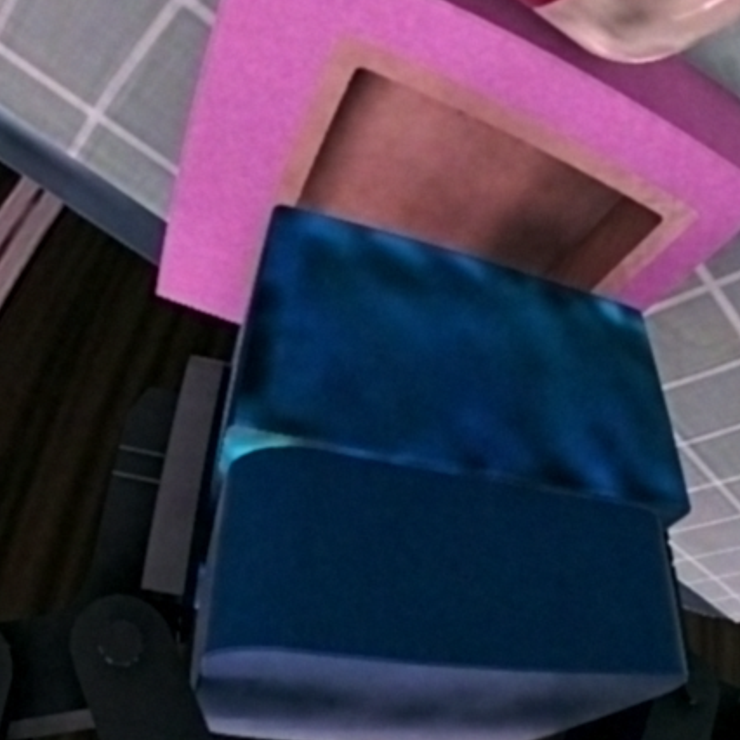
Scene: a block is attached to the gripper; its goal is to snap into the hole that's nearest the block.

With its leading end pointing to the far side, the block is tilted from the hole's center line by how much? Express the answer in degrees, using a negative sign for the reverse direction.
4

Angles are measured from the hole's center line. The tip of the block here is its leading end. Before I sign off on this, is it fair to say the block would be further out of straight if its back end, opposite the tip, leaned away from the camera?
No

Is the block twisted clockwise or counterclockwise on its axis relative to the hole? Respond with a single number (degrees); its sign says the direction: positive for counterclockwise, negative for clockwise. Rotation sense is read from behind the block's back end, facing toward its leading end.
3

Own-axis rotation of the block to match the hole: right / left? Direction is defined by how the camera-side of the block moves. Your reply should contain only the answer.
Right

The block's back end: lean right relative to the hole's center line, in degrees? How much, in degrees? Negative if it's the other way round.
8

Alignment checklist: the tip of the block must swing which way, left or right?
right
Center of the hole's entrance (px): [445, 248]
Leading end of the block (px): [406, 376]
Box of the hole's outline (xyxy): [264, 64, 666, 375]
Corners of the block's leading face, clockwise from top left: [274, 200], [644, 309], [488, 484], [217, 433]
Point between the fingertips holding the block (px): [413, 441]
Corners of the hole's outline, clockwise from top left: [356, 64], [666, 217], [504, 375], [264, 283]
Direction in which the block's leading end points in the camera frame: [-0.04, -0.83, 0.56]
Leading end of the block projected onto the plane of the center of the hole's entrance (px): [431, 248]
